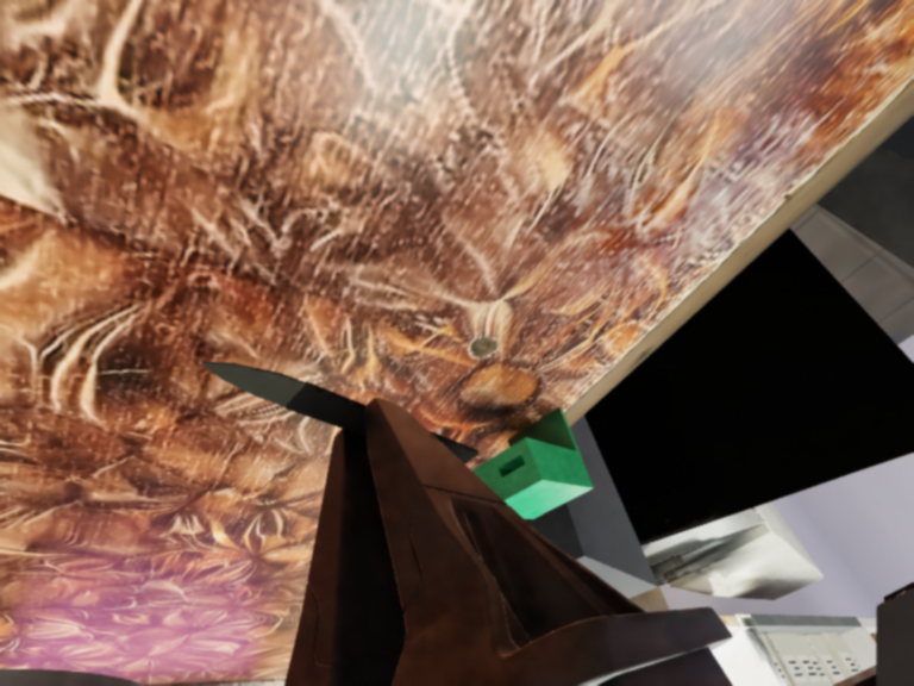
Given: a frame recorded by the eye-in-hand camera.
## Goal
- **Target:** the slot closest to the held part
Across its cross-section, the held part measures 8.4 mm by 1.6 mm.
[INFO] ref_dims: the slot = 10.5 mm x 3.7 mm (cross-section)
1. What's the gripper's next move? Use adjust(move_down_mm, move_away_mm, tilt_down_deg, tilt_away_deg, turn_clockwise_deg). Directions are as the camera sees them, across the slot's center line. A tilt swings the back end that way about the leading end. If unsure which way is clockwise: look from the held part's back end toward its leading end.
adjust(-0.4, 1.5, 7, -3, 8)

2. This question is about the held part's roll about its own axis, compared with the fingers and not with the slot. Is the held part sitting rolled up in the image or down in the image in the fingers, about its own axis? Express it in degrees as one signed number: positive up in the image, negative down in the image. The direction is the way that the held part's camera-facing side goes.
-0.6
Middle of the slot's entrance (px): [511, 466]
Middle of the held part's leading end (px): [468, 459]
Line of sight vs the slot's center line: 33.9°
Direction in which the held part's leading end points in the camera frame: [0.65, 0.40, 0.64]
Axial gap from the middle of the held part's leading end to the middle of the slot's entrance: 25 mm
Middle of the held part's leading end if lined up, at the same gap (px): [465, 457]
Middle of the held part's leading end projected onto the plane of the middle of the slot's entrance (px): [515, 468]
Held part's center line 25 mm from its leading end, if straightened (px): [410, 448]
